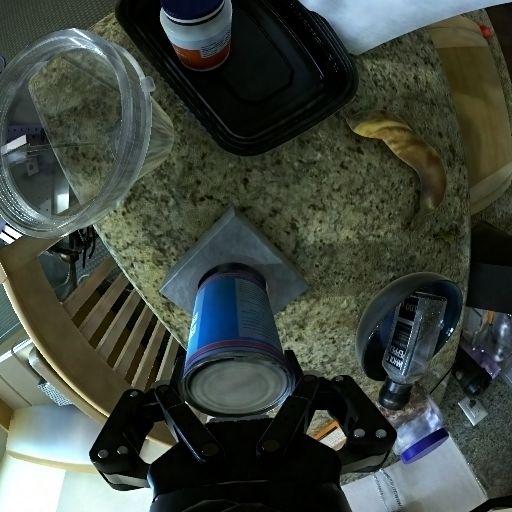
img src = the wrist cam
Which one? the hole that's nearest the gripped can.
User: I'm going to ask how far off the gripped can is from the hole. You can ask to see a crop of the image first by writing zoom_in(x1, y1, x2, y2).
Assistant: zoom_in(120, 190, 350, 420)
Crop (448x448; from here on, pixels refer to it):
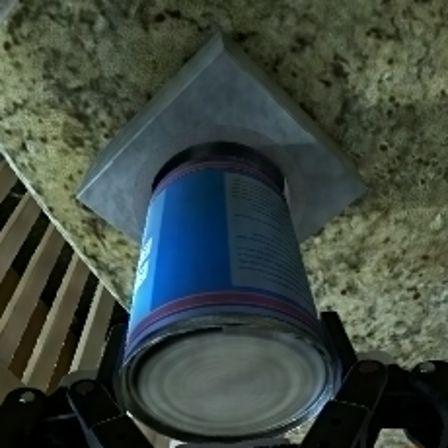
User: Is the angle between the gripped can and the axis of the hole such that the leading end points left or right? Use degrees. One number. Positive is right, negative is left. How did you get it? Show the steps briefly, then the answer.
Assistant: Leading end at (218, 215)
50 mm back along its center line: (221, 278)
If it were straight, that would be at (222, 278)
The difference has a component of 1.2 px left
At about 2.29 px/mm, that's 1.2 / 2.29 = 0.5 mm
Its back end leans asin(0.5 / 50) = 1° that way, so its leading end points right
So: +1
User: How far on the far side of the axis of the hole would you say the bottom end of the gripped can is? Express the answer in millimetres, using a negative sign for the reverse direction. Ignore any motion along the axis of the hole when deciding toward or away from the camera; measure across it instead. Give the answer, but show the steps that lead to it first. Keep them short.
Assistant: Leading end at (218, 215), hole at (219, 204)
Gap along the axis ≈ 4.7 mm
Pushed straight in, it lands at (218, 210)
Its miss has a component of 5.5 px farther from the camera
Scale that way ≈ 1.58 px/mm
Offset = 5.5 / 1.58 = 3.5 mm
So: +3.5
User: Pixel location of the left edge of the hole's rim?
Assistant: (149, 208)
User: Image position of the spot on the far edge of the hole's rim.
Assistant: (223, 259)
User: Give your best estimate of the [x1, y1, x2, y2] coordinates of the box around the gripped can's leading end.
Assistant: [149, 154, 286, 267]
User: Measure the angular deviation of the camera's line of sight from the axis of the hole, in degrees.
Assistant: 33°
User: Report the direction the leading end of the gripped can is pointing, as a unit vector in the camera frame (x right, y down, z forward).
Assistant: [-0.11, -0.40, 0.91]
